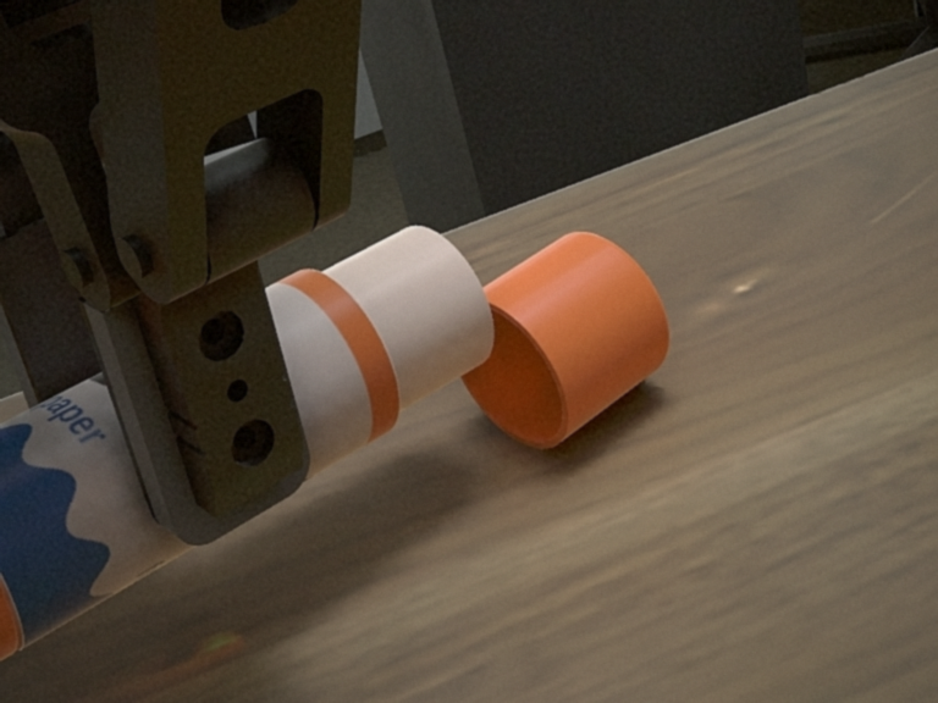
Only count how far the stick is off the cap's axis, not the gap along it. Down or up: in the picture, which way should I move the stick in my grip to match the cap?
down

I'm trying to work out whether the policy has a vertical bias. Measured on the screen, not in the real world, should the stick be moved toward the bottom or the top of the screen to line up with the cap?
Bottom

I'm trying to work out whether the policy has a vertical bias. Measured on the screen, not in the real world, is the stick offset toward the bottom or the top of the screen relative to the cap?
Top

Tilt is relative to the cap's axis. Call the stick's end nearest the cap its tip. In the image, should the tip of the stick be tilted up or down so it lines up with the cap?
up

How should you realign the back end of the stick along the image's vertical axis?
Tilt it down

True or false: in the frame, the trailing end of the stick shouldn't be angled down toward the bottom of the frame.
False
